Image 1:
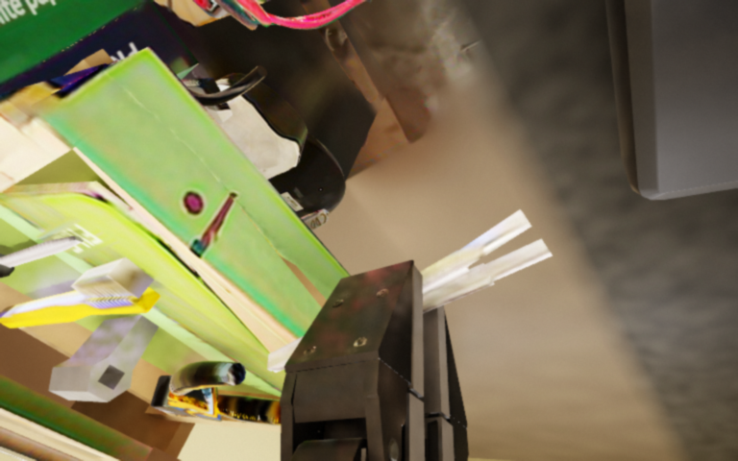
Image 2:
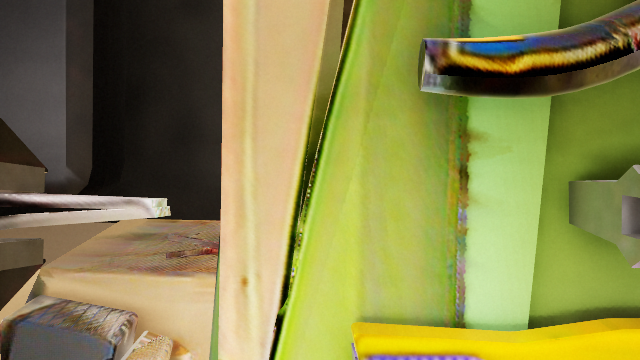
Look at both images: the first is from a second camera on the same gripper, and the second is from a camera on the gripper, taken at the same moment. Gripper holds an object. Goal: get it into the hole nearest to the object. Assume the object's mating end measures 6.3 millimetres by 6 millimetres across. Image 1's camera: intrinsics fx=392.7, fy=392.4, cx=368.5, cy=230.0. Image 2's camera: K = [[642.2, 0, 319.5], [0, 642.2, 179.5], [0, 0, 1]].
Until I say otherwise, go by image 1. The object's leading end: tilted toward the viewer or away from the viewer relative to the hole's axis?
Toward

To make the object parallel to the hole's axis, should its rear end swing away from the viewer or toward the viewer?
Toward

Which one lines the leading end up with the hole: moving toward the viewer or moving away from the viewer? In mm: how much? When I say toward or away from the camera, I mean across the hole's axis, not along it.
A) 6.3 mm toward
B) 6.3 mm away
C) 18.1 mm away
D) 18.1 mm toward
A

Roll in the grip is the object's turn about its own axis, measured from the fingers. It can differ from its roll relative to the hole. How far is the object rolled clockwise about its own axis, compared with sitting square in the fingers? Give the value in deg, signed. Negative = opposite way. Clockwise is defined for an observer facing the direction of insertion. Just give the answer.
4

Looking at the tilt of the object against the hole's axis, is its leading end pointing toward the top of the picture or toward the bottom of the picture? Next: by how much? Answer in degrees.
Down, 19°

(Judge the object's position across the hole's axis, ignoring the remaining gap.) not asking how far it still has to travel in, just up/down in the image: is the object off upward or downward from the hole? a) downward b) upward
b

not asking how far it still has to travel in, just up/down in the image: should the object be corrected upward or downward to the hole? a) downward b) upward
a

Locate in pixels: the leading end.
[271, 363]

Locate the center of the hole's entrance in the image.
[111, 377]

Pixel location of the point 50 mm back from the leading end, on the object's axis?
[391, 307]

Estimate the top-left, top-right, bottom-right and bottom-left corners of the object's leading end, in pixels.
[268, 353], [275, 358], [274, 373], [266, 368]

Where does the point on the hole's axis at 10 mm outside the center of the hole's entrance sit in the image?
[122, 377]

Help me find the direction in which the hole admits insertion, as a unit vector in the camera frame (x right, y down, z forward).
[-0.84, 0.20, 0.51]

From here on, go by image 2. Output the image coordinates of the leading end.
[162, 207]

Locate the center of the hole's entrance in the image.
[631, 216]

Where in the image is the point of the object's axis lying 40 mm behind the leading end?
[13, 212]

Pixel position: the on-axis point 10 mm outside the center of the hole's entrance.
[585, 218]

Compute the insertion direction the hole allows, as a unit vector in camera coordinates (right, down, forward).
[1.00, -0.02, 0.04]

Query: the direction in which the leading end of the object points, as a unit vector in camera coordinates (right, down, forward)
[0.95, -0.04, -0.31]

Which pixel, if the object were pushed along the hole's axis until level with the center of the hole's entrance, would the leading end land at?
[616, 196]

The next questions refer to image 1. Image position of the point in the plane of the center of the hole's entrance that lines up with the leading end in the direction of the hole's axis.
[127, 368]

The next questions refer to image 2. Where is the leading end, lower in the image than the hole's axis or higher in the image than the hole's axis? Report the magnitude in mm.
Higher, 4.4 mm

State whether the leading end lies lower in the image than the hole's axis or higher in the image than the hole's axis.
Higher
